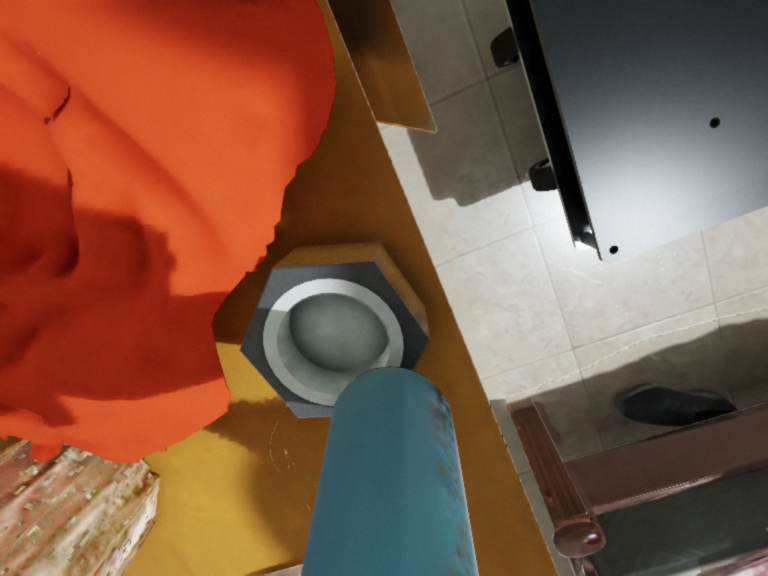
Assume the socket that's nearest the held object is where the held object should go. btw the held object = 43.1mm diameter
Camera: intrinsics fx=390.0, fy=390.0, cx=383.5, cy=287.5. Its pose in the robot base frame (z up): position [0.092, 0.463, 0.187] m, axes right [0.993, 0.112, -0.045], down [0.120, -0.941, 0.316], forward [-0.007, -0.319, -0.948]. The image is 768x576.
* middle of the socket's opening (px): [332, 346]
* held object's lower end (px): [391, 407]
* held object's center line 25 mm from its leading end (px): [391, 462]
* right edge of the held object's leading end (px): [442, 416]
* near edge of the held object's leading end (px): [402, 365]
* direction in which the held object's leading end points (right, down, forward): [0.03, -0.42, 0.91]
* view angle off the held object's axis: 42 degrees
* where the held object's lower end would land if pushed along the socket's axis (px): [393, 375]

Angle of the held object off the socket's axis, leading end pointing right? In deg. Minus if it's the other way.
-2

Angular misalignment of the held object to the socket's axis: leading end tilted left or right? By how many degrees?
2 degrees left

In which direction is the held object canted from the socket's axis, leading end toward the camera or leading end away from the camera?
toward

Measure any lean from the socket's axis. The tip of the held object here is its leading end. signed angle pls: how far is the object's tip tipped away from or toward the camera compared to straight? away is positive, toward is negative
-6°

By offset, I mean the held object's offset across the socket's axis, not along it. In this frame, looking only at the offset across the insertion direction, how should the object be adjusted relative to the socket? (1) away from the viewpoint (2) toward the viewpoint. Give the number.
2

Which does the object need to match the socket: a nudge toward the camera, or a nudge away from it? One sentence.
It needs a nudge toward the camera.

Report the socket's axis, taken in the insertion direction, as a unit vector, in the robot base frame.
[0.00, 0.00, -1.00]

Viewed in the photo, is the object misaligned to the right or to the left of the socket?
Right

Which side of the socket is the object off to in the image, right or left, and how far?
Right, 28 mm

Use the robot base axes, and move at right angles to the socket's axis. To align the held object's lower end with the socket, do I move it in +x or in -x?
-x

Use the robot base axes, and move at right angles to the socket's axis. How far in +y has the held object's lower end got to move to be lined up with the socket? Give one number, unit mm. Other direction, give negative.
+10

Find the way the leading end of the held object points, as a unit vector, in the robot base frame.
[-0.03, 0.11, -0.99]
